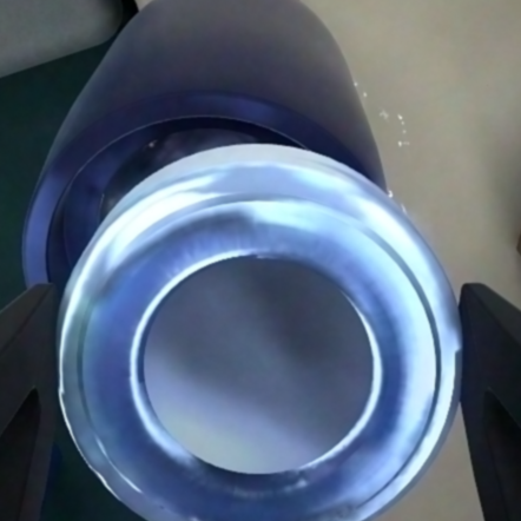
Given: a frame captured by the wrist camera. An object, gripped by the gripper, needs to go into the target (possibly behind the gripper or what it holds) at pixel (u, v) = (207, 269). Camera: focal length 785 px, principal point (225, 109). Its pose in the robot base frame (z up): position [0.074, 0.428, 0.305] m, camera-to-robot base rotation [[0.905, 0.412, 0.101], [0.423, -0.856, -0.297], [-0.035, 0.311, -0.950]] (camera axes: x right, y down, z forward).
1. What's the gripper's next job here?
Tilt the object's rear end 10° farther from the camera, pivoting on its leading end. Shift the object 9.1 mm left and 4.0 mm farther from the camera. Then push it straight in.
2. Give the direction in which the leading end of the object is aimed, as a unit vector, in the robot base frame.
[0.06, -0.16, -0.99]
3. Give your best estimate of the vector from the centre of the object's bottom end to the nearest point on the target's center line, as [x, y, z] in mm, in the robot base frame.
[-6.9, -7.2, 0.0]
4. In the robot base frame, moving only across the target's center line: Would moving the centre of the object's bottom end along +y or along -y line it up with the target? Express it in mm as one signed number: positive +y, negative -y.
-7.2
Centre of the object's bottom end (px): (256, 326)
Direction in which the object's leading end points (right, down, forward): [0.02, -0.14, 0.99]
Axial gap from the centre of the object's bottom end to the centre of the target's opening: 24.1 mm
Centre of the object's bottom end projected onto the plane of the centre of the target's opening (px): (256, 253)
